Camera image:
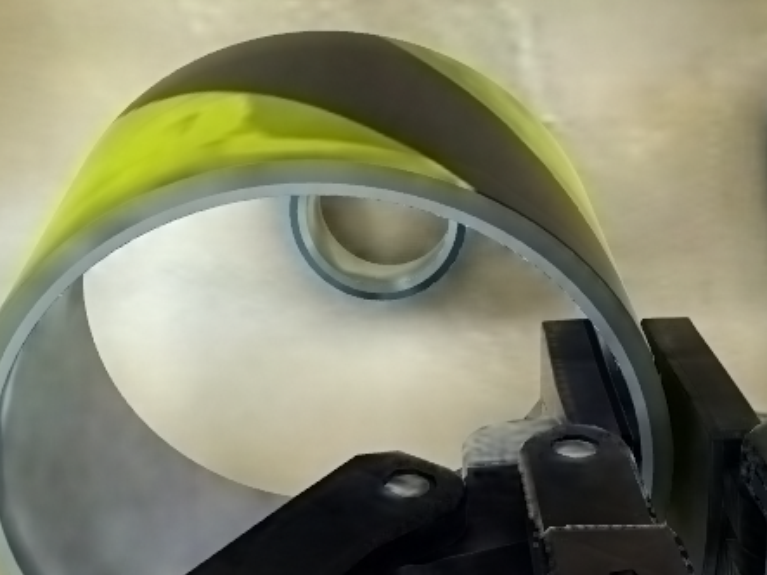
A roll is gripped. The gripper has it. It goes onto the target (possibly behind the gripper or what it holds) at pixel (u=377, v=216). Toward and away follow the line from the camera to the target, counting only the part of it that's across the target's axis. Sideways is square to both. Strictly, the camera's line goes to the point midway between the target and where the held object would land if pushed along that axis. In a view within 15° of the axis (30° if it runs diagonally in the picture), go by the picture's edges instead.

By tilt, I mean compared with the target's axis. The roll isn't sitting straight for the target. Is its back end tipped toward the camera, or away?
Away

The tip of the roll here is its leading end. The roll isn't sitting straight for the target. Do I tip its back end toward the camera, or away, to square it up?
Toward

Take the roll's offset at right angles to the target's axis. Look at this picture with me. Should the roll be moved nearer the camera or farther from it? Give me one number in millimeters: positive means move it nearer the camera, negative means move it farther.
+1.6 mm

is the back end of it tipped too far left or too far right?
right
